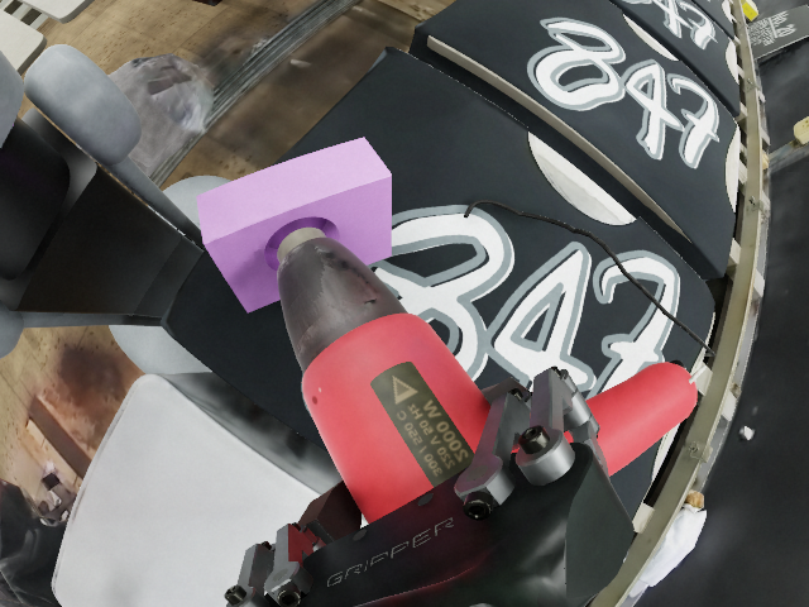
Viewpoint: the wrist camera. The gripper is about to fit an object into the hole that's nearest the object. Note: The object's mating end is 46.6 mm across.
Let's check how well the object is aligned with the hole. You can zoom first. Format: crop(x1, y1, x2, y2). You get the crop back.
crop(90, 117, 580, 607)
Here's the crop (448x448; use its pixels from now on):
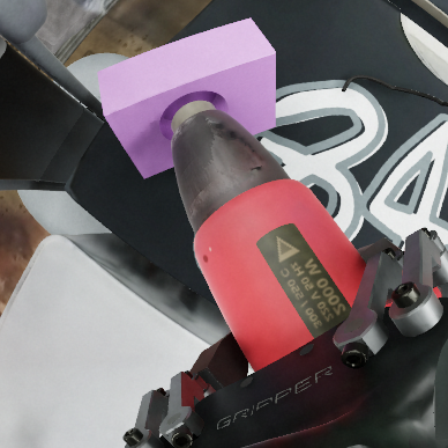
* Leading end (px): [193, 118]
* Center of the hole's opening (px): [194, 118]
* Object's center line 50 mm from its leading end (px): [225, 175]
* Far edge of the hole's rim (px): [202, 138]
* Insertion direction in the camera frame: [-0.44, -0.79, 0.43]
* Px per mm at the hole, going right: 1.4
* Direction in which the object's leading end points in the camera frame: [-0.52, -0.74, 0.43]
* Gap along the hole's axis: 14.5 mm
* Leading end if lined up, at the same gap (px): [200, 132]
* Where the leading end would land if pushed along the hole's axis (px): [187, 103]

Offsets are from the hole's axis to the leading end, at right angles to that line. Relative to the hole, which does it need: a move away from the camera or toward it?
away

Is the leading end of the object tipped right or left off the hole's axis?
Left

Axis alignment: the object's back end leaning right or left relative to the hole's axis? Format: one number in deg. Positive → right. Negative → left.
5

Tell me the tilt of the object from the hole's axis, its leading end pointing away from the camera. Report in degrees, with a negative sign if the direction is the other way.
1
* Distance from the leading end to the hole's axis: 17.4 mm
